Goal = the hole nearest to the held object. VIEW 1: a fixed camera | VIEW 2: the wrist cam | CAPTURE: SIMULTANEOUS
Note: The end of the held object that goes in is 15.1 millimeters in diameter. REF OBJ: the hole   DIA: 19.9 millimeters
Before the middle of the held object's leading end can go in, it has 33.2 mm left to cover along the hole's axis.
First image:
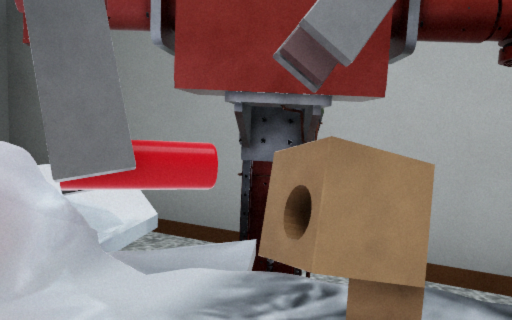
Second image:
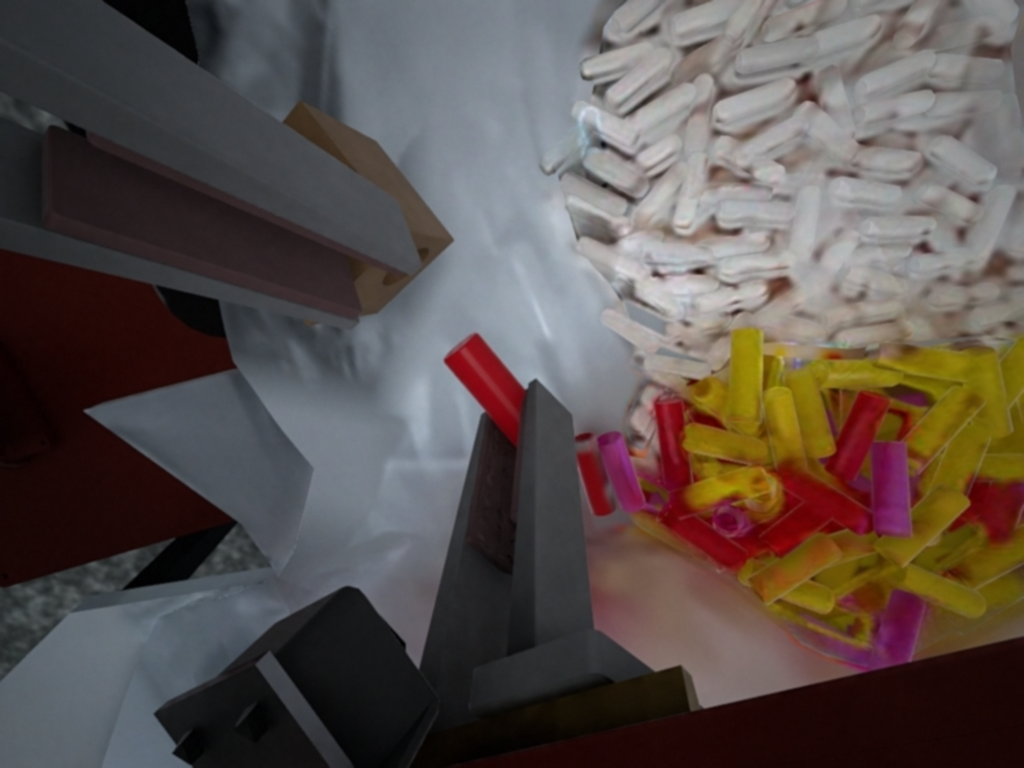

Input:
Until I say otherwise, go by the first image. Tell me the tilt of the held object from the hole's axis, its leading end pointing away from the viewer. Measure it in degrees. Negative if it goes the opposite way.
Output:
-1

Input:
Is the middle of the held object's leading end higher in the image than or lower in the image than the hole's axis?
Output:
Higher

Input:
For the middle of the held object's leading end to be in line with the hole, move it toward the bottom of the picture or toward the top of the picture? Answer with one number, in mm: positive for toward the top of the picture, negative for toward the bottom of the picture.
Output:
-9.7

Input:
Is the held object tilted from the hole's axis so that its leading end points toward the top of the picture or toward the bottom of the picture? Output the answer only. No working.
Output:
Up

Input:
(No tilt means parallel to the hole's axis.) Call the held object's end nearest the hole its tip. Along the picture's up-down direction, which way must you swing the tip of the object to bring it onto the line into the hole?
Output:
Downward
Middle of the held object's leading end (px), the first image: x=212, y=166
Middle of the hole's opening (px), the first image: x=296, y=212
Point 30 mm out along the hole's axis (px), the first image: x=216, y=197
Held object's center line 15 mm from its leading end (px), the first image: x=165, y=165
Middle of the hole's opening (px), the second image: x=405, y=267
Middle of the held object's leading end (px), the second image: x=459, y=345
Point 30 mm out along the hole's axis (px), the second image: x=460, y=335
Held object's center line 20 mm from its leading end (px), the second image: x=497, y=390
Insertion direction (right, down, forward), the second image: [-0.62, -0.78, -0.05]
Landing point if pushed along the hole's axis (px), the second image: x=395, y=265
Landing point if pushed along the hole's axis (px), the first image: x=301, y=185
